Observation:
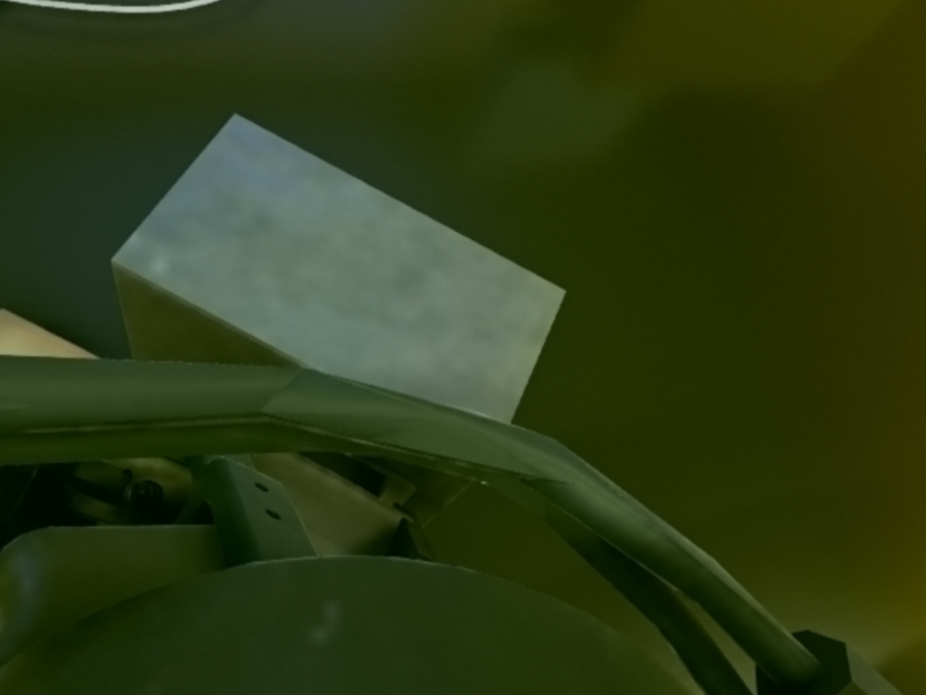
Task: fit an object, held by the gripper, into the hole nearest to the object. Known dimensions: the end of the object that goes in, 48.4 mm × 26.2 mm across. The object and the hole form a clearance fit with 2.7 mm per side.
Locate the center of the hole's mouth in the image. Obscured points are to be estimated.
[298, 453]
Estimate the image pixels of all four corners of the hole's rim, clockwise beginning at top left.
[215, 385], [393, 479], [369, 512], [215, 430]
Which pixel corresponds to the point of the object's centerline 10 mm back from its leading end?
[305, 514]
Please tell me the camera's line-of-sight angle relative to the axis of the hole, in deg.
69
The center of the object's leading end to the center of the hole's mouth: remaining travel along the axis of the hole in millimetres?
10.3 mm
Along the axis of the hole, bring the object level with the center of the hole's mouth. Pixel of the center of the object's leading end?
[340, 449]
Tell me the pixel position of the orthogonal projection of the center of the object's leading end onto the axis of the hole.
[281, 482]
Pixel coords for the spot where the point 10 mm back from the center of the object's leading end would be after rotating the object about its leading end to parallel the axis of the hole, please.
[305, 513]
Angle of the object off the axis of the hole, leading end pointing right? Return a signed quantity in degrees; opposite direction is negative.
-1
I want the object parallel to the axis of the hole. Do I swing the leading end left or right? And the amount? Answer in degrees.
1° right
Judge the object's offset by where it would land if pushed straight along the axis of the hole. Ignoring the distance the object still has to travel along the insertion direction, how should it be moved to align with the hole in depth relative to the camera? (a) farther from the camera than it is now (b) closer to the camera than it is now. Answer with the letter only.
a
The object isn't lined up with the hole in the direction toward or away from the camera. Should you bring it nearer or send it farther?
Farther
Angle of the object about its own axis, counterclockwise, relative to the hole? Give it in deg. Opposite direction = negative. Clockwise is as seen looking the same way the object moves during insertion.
-11
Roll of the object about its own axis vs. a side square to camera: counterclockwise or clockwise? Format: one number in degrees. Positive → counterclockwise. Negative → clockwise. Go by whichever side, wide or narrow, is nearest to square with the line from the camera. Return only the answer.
-9
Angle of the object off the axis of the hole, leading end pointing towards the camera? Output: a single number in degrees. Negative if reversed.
3
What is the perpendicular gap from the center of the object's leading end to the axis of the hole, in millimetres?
20.3
